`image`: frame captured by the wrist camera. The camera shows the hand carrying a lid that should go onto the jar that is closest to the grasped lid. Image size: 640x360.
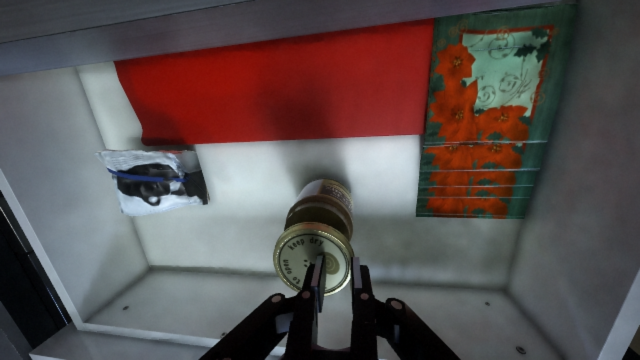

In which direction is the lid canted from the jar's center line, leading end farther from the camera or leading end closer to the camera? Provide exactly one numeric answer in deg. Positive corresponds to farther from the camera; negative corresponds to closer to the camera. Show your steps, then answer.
If it were straight, the lid would be seen about 39° from end-on
It's seen about 39° from end-on
Its tail end leans 39 - 39 = 0°
Answer: 0
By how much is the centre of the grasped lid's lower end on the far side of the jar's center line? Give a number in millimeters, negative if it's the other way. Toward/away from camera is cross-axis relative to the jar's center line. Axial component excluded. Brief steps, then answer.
Leading end at x=313, y=258, jar at x=316, y=236
Gap along the axis ≈ 22.8 mm
Pushed straight on, it lands at x=317, y=243
Its miss has a component of 5.8 px farther from the camera
Scale that way ≈ 0.85 px/mm
Offset = 5.8 / 0.85 = 6.8 mm
Answer: 6.8
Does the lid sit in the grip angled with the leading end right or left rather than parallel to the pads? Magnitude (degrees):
Unclear from this view: probably between 9 degrees left and 21 degrees right. I'd look again from closer, or from another side.
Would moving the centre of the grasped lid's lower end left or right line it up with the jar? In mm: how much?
Left, 3.6 mm
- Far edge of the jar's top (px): x=308, y=262
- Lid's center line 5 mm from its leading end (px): x=312, y=261
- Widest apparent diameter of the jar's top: 67 px
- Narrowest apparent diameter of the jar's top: 56 px
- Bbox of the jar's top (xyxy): [284, 206, 349, 264]
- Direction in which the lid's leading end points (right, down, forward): [0.14, -0.29, 0.95]
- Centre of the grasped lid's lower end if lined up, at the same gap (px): x=311, y=250
